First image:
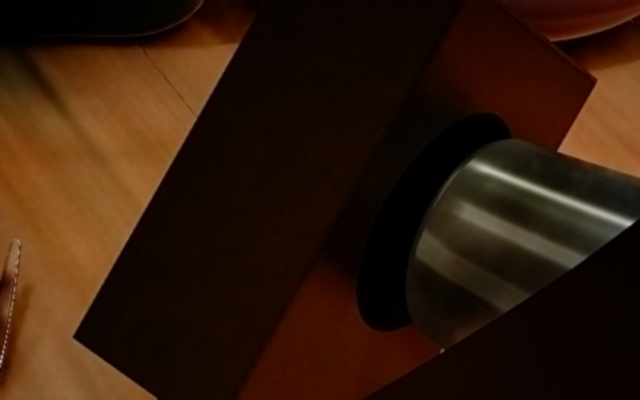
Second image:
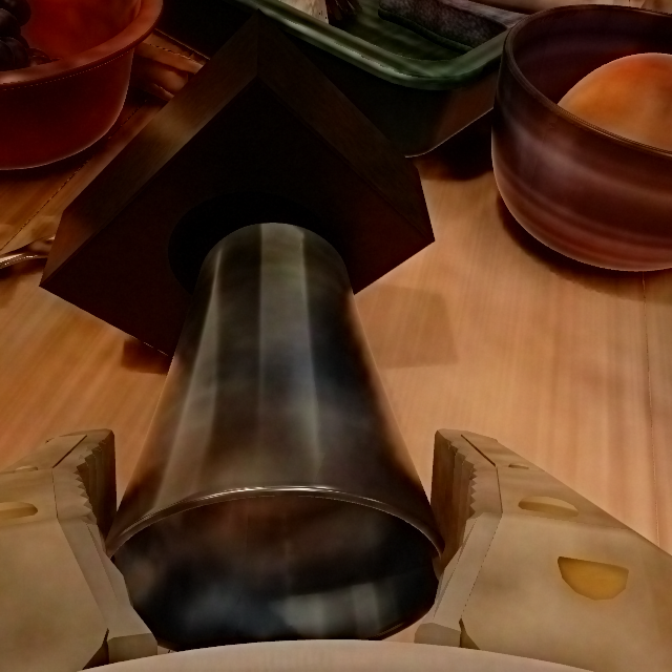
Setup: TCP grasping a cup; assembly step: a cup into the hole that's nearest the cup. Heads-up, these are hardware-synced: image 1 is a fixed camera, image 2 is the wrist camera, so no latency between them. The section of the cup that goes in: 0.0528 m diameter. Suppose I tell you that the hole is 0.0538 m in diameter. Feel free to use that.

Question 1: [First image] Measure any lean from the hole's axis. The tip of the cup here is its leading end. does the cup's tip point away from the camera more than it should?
yes
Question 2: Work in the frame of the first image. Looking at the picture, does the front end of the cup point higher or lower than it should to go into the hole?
lower
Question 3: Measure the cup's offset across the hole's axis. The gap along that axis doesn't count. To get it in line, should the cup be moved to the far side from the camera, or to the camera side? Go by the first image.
To the camera side, 8.8 mm.
